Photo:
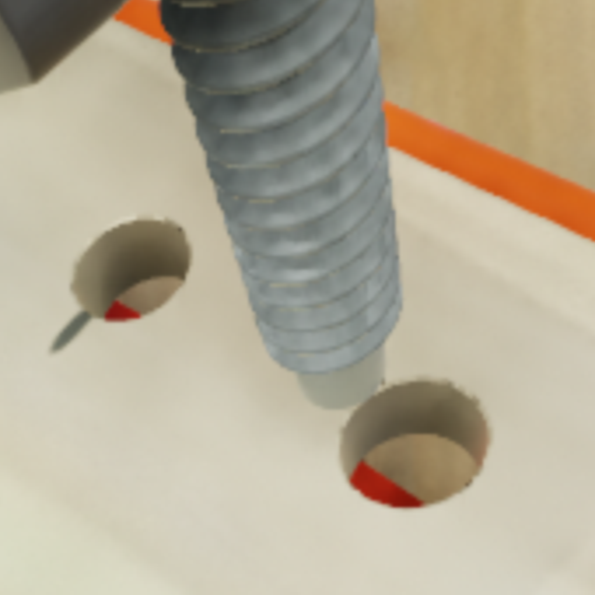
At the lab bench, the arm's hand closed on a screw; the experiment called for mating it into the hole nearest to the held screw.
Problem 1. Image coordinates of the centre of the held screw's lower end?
(342, 375)

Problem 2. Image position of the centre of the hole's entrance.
(412, 441)

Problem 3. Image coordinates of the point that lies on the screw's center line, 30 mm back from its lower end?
(275, 46)

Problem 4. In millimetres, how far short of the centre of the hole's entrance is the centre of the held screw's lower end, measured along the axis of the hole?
13.9 mm

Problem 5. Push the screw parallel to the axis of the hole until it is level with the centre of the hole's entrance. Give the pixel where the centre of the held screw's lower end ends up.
(353, 459)

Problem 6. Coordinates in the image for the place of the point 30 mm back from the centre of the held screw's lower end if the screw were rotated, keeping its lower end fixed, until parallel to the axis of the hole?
(299, 52)

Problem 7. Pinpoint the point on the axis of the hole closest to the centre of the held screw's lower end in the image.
(410, 354)

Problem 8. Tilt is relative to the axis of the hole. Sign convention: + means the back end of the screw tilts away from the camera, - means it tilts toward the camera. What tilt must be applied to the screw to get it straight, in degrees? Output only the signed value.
-2

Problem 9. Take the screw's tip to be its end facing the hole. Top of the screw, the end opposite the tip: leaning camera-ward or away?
Away

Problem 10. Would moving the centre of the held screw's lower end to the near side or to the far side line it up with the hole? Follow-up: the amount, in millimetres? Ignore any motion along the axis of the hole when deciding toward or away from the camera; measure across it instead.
far side, 1.1 mm

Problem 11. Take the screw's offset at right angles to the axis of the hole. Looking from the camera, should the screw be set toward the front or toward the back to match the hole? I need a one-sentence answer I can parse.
It should be set toward the back.
